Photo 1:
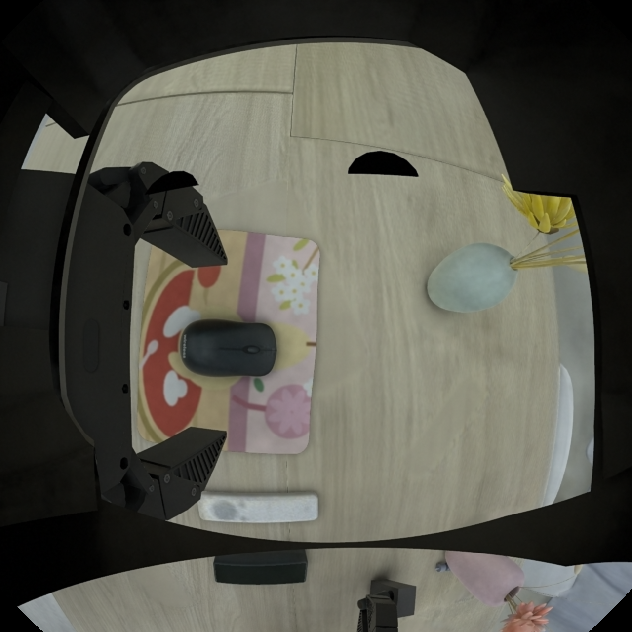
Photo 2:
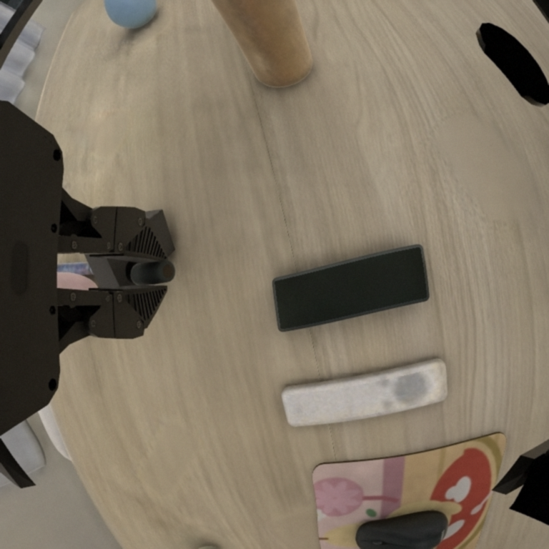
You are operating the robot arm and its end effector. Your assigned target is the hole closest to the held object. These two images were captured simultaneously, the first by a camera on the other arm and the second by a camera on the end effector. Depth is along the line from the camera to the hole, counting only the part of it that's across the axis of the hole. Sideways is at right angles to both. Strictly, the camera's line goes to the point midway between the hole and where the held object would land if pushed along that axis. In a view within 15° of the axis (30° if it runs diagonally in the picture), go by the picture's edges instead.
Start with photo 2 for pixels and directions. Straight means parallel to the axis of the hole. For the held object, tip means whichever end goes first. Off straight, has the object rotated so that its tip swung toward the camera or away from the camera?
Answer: Away from the camera

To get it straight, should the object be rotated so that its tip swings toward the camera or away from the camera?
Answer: Toward the camera

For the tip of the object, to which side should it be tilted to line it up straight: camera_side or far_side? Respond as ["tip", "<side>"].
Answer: ["tip", "camera_side"]

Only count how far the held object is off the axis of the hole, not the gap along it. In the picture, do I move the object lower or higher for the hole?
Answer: Move it higher in the picture.

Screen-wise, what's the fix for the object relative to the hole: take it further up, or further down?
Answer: Take it further up on the screen.
